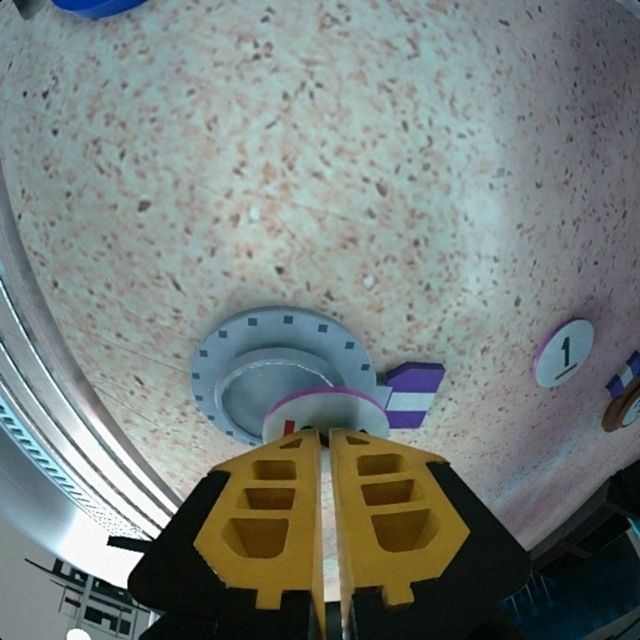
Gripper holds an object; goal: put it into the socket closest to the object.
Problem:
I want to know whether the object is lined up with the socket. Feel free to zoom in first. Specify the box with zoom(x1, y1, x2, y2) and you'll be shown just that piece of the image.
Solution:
zoom(160, 240, 460, 540)
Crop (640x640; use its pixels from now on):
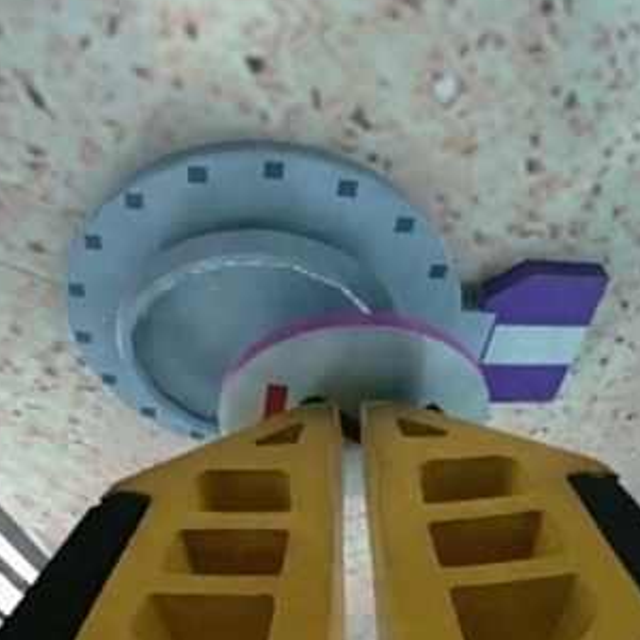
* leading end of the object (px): [353, 408]
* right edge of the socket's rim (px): [383, 362]
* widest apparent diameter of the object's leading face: 264 px
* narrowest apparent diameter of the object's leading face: 170 px
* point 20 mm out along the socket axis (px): [252, 459]
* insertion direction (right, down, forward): [-0.05, -0.49, 0.87]
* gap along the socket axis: 0.0131 m
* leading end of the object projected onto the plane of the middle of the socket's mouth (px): [348, 348]
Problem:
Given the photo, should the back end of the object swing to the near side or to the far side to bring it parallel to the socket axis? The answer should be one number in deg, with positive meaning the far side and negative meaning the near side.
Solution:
0
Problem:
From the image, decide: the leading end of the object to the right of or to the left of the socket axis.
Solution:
right
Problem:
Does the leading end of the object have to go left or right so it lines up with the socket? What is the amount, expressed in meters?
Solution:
left, 0.0152 m
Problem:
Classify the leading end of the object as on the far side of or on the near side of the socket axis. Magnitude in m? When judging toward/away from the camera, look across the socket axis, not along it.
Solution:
near side, 0.0035 m
